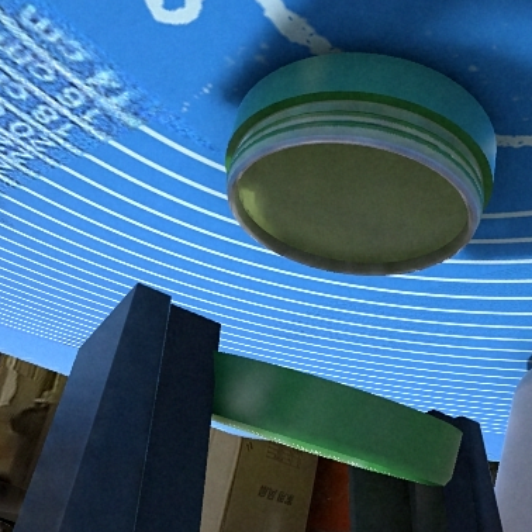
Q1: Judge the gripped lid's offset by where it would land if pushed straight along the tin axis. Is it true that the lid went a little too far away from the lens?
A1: Yes
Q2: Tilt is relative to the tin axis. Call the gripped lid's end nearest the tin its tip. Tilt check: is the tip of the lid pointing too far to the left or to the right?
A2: right
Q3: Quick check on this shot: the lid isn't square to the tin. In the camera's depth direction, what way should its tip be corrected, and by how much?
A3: Away from the camera, 7.6°
